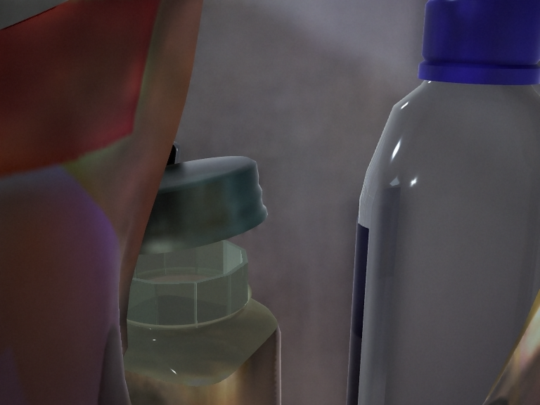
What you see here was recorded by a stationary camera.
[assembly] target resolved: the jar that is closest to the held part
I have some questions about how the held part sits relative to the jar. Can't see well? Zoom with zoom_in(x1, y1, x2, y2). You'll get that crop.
zoom_in(120, 110, 370, 360)
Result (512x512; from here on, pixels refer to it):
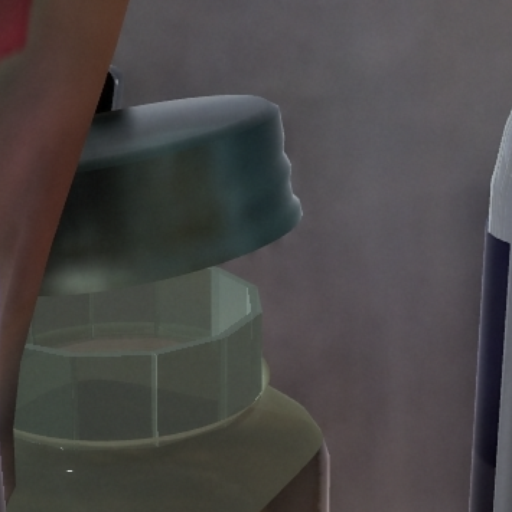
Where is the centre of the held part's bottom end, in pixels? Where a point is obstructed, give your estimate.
(142, 242)
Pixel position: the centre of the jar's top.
(119, 301)
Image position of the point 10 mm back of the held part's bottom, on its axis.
(128, 173)
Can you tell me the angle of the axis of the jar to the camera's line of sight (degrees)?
70.0
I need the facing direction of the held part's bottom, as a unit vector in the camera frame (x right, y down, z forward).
[0.17, 0.96, 0.22]
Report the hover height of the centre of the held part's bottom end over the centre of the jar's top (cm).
0.6
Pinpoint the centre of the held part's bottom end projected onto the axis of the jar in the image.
(118, 256)
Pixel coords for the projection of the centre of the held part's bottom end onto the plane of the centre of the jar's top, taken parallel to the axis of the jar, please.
(143, 286)
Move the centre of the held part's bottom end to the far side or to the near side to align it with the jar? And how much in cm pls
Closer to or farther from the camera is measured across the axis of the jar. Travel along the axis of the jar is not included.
0.6 cm to the near side
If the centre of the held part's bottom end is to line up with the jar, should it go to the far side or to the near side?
near side
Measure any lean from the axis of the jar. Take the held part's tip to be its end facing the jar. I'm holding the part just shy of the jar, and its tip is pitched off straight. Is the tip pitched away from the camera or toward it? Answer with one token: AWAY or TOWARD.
TOWARD
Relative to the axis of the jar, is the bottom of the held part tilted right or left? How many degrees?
10.6° right
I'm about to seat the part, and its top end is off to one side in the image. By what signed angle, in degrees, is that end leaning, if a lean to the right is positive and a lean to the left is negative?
-10.6°
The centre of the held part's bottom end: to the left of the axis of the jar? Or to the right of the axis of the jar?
right
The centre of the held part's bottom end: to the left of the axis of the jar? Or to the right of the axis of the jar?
right
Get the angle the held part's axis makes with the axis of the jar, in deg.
11.2
